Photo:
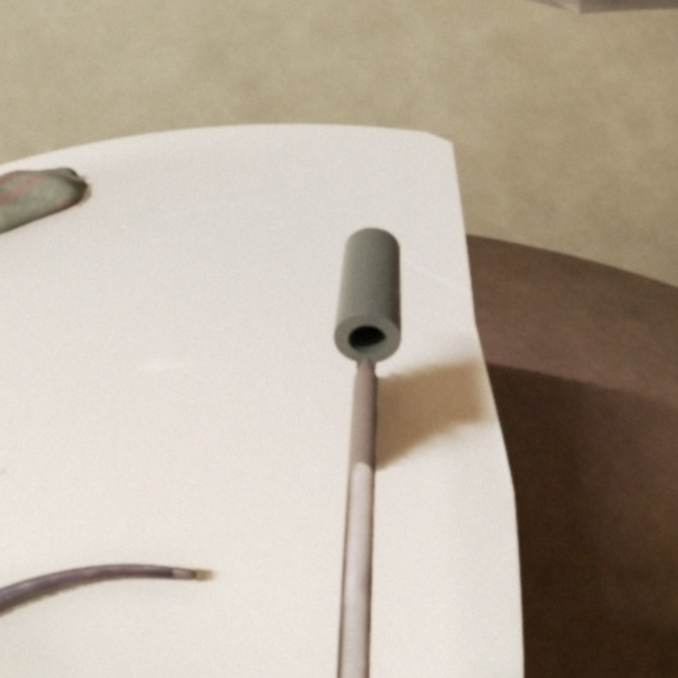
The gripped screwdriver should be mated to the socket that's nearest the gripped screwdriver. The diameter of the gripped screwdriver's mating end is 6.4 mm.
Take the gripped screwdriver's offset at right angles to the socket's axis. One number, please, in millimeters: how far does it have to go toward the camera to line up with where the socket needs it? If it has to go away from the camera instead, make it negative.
+3.7 mm
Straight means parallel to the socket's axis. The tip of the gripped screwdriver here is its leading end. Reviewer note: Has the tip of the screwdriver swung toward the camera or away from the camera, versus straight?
The tip has swung 1.8° away from the camera.
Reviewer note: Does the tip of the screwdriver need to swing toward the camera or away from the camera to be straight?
The tip needs to swing 1.8° toward the camera.
